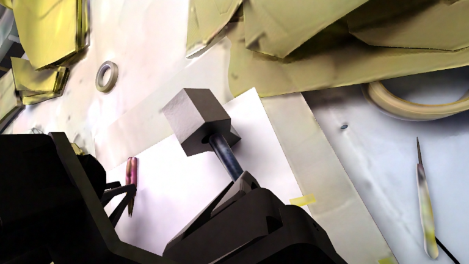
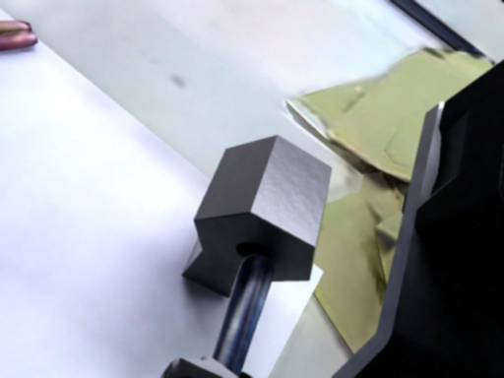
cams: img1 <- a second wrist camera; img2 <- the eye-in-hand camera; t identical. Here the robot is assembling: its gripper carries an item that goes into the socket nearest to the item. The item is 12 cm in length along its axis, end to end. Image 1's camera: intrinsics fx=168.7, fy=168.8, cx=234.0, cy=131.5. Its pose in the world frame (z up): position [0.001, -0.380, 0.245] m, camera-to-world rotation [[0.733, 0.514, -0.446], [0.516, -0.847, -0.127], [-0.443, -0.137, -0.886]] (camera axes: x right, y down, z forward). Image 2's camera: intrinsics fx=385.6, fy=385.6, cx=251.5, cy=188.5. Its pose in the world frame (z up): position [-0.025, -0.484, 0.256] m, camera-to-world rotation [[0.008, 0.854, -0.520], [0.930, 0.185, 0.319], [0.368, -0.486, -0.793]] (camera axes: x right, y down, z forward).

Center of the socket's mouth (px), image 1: x=208, y=138
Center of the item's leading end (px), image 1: x=214, y=136
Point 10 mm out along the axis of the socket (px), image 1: x=213, y=146
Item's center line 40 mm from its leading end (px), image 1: x=234, y=169
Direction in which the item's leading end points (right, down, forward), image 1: [-0.52, -0.76, 0.38]
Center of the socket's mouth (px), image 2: x=253, y=252
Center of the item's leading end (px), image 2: x=259, y=261
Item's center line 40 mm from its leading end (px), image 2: x=231, y=347
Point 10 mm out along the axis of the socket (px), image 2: x=247, y=271
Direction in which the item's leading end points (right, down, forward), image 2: [0.29, -0.75, 0.60]
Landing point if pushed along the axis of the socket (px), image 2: x=260, y=259
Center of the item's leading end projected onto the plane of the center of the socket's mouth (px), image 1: x=213, y=135
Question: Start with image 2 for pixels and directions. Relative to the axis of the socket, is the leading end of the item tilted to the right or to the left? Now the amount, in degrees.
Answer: Right, 1°
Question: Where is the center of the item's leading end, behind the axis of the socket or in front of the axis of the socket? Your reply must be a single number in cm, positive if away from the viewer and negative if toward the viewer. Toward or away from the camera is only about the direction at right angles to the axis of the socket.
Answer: 0.4
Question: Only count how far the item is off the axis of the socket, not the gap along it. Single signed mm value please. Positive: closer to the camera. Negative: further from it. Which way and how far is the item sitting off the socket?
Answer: -4
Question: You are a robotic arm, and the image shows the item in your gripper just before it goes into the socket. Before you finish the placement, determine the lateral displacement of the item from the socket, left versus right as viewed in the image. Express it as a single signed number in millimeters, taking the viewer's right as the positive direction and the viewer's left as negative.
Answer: +4 mm
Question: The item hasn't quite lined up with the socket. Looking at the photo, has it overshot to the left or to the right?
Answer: It has overshot to the right.
